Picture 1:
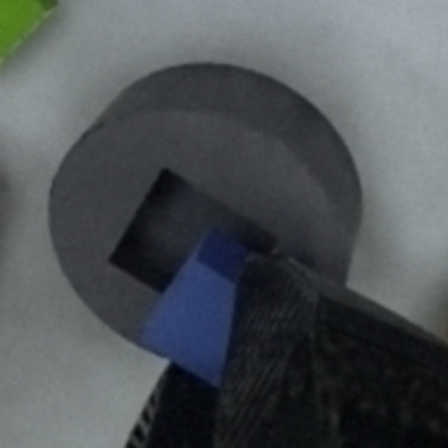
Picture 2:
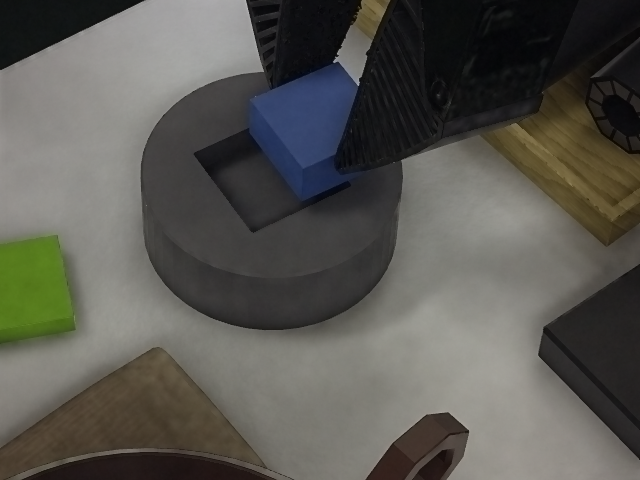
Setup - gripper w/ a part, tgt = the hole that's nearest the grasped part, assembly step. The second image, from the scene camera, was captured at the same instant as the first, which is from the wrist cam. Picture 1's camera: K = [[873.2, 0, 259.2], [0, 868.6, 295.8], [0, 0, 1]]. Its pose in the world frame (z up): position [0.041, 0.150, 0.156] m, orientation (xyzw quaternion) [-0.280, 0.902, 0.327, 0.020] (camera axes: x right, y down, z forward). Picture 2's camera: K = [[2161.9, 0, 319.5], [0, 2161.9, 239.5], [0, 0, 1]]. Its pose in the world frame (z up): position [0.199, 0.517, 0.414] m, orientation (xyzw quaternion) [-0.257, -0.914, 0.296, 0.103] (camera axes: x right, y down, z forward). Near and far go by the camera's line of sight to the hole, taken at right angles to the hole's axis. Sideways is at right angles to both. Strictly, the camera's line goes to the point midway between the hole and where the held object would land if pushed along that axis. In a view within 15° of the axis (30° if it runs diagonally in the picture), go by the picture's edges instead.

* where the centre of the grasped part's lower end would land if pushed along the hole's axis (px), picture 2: (318, 155)
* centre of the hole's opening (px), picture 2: (272, 169)
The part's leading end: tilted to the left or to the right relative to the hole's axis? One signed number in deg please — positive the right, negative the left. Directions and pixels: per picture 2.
0
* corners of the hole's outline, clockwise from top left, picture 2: (192, 153), (291, 108), (351, 185), (252, 233)
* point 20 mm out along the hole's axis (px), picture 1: (162, 312)
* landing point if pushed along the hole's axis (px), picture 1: (238, 289)
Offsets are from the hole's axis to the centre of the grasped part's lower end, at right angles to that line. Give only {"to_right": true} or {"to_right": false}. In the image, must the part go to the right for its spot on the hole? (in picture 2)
{"to_right": false}
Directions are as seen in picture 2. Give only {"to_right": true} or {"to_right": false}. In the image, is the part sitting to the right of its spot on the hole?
{"to_right": true}
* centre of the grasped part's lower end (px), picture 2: (319, 147)
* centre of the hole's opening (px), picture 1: (193, 252)
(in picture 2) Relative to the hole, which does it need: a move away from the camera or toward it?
toward
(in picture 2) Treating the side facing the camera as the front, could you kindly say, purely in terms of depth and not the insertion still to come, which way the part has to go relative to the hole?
Toward the front
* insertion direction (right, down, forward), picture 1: [0.22, -0.58, 0.79]
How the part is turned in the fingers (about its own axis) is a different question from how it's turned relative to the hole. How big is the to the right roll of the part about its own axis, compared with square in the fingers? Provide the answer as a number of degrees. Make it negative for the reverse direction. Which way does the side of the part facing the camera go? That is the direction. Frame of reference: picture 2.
-1
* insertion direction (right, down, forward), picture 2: [-0.04, 0.59, 0.80]
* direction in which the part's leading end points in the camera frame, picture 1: [0.20, -0.57, 0.80]
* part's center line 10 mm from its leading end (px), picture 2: (320, 119)
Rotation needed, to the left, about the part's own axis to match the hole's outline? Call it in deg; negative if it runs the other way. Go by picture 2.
-1
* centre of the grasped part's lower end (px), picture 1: (234, 298)
